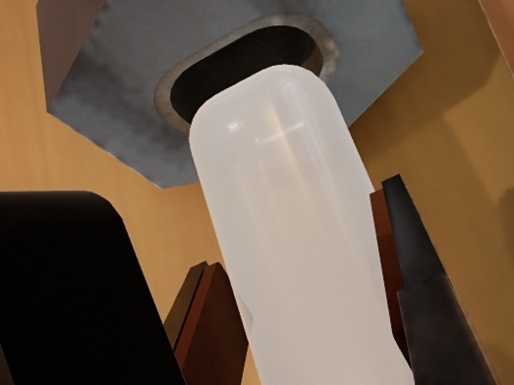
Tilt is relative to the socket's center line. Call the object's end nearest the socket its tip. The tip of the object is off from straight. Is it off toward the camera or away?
toward
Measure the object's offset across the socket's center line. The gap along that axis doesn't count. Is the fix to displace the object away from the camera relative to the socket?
No
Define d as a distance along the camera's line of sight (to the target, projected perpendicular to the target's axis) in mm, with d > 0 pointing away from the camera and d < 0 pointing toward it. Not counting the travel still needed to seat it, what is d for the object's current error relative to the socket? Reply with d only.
2.0
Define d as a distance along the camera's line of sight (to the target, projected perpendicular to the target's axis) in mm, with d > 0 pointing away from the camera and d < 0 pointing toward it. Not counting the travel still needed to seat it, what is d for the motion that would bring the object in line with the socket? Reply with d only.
-2.0
